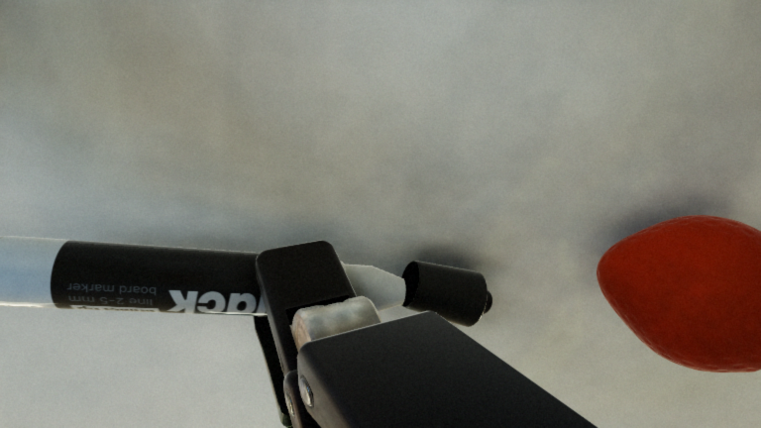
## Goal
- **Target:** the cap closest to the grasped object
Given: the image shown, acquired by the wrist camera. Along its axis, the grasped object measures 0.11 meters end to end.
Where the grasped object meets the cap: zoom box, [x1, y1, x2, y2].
[340, 210, 460, 330]
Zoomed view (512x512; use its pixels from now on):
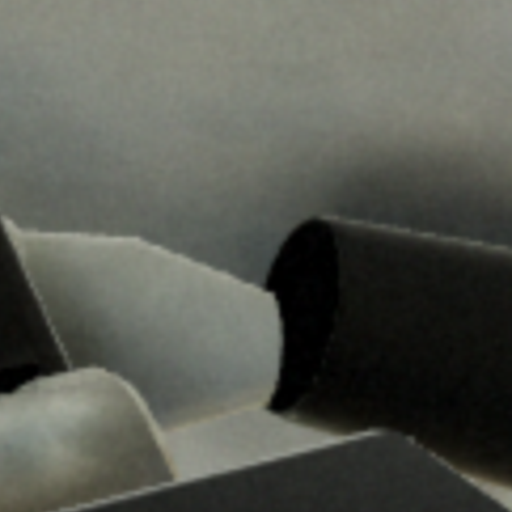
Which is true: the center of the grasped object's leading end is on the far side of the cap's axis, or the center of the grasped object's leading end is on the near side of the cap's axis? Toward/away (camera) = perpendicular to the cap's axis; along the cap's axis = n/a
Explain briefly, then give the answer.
Leading end at (265, 348), cap at (295, 315)
Gap along the axis ≈ 4.3 mm
Pushed straight in, it lands at (318, 360)
Its miss has a component of 33.1 px to the near side
Scale that way ≈ 5.49 px/mm
Offset = 33.1 / 5.49 = 6.0 mm
Answer: Near side
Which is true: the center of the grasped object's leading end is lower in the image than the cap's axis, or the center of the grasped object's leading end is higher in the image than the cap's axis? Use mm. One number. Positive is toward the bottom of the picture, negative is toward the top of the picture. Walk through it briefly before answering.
Leading end at (265, 348), cap at (295, 315)
Gap along the axis ≈ 4.3 mm
Pushed straight in, it lands at (318, 360)
Its miss has a component of 38.7 px toward the bottom of the picture
Scale that way ≈ 13.69 px/mm
Offset = 38.7 / 13.69 = 2.8 mm
Answer: +2.8
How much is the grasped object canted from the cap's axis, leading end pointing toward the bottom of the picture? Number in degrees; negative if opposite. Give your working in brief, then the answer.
Leading end at (265, 348)
10 mm back along its center line: (129, 341)
If it were straight, that would be at (136, 318)
The difference has a component of 24.2 px toward the bottom of the picture
At about 14.42 px/mm, that's 24.2 / 14.42 = 1.7 mm
Its tail end leans asin(1.7 / 10) = 10° that way, so its leading end points toward the top of the picture
Answer: -10
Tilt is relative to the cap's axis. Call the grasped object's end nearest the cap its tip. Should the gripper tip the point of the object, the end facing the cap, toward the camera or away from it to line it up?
Away from it
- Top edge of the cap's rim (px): (316, 219)
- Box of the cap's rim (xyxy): [253, 220, 340, 411]
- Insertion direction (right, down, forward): [0.92, 0.26, 0.30]
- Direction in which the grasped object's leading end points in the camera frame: [0.97, 0.09, 0.22]
